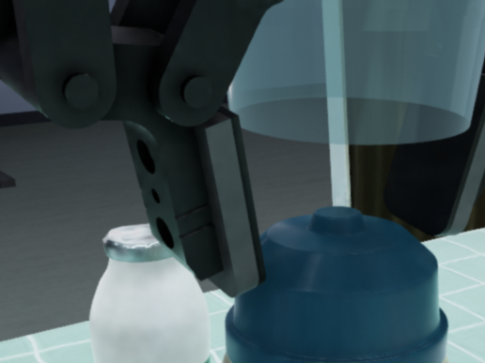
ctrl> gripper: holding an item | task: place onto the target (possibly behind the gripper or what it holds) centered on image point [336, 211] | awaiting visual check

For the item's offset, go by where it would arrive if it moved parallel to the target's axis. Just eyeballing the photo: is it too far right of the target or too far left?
It's too far right.

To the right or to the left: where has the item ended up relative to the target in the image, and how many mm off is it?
To the right, 2.6 mm

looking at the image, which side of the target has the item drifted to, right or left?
right

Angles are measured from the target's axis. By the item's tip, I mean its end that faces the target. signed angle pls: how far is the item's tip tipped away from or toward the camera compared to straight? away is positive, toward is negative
+2°

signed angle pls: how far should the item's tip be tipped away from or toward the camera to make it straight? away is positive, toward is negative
-2°

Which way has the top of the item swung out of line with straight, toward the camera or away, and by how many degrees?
Toward the camera, 2°

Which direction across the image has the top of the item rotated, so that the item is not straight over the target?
Right

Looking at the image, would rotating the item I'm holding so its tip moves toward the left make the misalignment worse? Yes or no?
Yes

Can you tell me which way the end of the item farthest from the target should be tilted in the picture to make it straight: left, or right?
Left
